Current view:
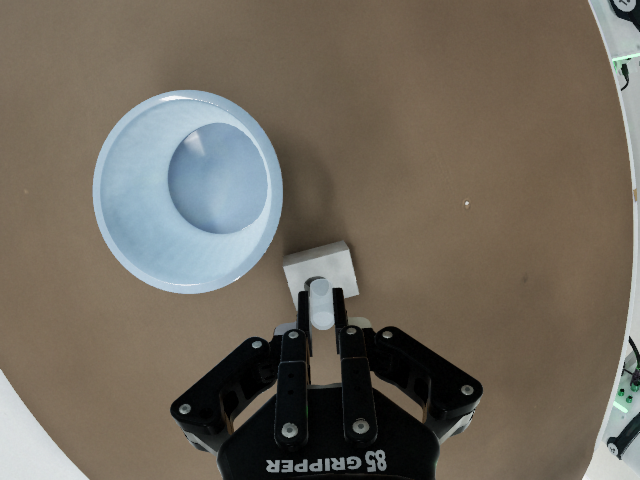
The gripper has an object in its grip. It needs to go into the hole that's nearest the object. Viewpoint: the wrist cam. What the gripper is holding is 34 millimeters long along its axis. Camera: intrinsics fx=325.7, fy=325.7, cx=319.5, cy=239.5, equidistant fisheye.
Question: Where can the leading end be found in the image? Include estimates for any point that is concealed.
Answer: [321, 287]
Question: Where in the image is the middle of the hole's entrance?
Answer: [316, 287]
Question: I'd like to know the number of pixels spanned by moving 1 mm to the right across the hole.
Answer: 1.5
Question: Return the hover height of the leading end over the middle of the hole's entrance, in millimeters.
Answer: 2.9 mm
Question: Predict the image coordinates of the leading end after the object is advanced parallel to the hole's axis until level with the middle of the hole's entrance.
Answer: [321, 286]
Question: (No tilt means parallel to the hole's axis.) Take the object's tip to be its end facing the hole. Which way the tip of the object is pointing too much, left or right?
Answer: It points too much to the right.
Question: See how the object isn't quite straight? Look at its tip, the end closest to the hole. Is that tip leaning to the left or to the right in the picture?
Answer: Right
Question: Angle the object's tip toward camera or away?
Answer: away
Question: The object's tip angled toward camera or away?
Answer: toward
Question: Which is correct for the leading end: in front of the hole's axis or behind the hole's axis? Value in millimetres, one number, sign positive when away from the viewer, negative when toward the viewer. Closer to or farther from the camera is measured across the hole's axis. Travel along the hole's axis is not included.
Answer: -0.3
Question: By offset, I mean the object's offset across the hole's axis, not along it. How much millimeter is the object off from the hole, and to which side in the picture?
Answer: 3.3 mm to the right
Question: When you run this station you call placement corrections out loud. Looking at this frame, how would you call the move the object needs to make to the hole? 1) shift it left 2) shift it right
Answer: 1
